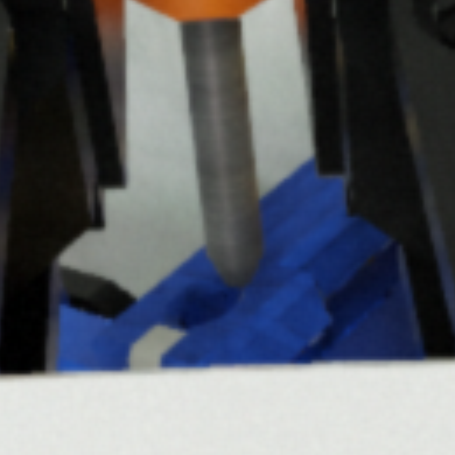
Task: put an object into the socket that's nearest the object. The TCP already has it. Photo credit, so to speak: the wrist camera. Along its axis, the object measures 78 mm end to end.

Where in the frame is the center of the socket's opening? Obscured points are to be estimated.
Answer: (204, 301)

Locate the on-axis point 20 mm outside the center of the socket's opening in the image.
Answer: (133, 130)

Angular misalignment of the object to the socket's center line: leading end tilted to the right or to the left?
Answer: left

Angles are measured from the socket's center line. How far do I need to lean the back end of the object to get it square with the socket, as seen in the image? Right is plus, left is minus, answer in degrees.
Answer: -13°

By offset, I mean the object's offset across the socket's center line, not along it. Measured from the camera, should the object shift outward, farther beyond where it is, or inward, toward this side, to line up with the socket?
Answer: Outward

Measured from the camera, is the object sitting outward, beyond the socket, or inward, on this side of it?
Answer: Inward

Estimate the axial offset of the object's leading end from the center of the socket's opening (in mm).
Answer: 2.9

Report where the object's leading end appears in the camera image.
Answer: (238, 280)

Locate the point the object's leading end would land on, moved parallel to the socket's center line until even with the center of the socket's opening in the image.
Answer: (248, 305)

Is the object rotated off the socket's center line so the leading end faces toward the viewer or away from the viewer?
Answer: away
